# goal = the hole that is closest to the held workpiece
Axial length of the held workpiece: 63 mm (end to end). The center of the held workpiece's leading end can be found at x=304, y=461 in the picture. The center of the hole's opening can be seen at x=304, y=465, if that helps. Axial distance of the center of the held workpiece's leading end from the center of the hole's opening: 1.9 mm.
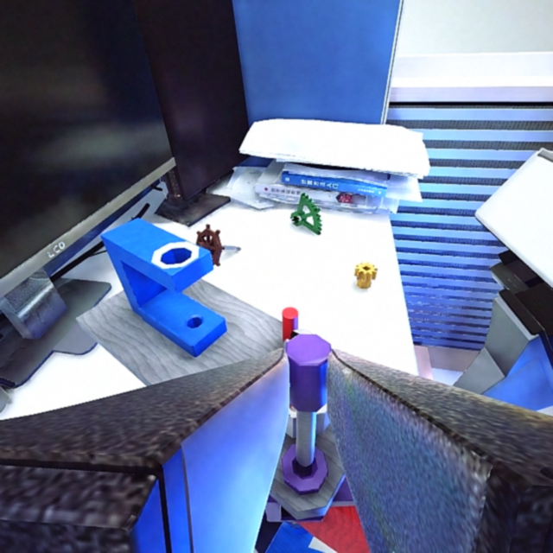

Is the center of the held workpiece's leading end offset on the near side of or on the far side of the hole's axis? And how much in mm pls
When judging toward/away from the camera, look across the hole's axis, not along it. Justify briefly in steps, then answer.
Bottom at x=304, y=461, hole at x=304, y=465
Gap along the axis ≈ 1.9 mm
Pushed straight in, it lands at x=304, y=463
Its miss has a component of 1.5 px to the far side
Scale that way ≈ 2.64 px/mm
Offset = 1.5 / 2.64 = 0.6 mm
So: far side, 0.6 mm
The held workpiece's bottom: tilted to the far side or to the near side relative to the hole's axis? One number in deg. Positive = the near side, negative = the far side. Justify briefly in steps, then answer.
Bottom at x=304, y=461
50 mm back along its center line: x=307, y=377
If it were straight, that would be at x=308, y=393
The difference has a component of 16.2 px to the far side
At about 2.81 px/mm, that's 16.2 / 2.81 = 5.8 mm
Its top leans asin(5.8 / 50) = 7° that way, so its bottom points to the near side
So: +7
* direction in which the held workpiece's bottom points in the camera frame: [0.03, 0.85, 0.53]
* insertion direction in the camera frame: [0.03, 0.78, 0.62]
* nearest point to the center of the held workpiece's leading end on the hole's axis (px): x=304, y=463
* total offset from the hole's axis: 0.6 mm
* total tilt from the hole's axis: 7°
